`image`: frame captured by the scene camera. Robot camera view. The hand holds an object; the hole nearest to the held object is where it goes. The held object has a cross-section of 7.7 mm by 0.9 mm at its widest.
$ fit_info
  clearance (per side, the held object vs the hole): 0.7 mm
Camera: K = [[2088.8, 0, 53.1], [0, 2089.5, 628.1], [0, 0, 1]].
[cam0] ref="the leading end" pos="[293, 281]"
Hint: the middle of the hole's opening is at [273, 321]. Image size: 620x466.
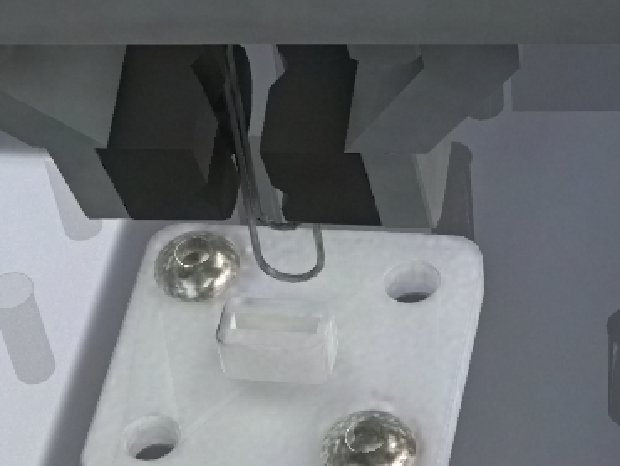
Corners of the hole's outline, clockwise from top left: [233, 311], [319, 316], [315, 332], [229, 327]
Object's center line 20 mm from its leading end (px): [268, 140]
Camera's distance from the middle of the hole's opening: 23.5 cm
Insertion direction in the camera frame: [0.21, 0.55, 0.81]
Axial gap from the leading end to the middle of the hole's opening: 7.5 mm
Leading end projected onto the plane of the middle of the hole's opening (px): [301, 328]

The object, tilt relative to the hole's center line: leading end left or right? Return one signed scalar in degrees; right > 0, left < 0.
0

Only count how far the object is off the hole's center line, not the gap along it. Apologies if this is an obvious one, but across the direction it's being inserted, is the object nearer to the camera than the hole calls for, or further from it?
nearer

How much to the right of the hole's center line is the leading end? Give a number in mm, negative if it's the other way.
2.9

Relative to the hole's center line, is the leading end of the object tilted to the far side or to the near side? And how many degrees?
2° to the near side
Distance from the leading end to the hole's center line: 3.3 mm
